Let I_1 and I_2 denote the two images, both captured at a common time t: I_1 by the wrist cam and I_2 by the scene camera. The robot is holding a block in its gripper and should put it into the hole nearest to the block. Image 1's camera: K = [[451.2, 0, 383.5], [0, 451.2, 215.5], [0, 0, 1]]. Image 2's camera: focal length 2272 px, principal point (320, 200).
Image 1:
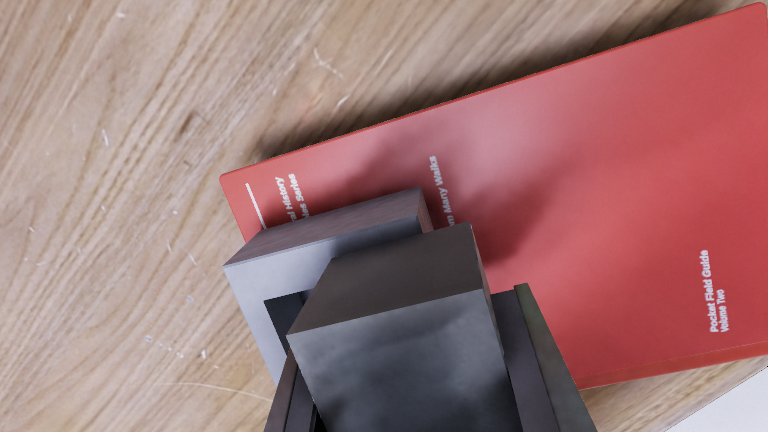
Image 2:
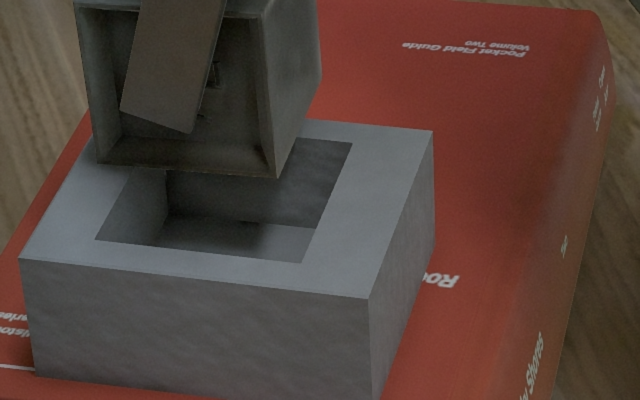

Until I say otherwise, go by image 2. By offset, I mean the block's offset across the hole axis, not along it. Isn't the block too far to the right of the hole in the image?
No
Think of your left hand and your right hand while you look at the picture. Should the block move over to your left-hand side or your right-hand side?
It should move over to the right-hand side.
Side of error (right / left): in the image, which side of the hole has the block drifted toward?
Left
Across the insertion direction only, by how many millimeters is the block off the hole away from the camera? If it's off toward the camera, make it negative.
+34.5 mm
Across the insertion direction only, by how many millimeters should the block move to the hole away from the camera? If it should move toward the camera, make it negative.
-34.5 mm
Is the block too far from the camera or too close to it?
Too far from the camera, by 34.5 mm.
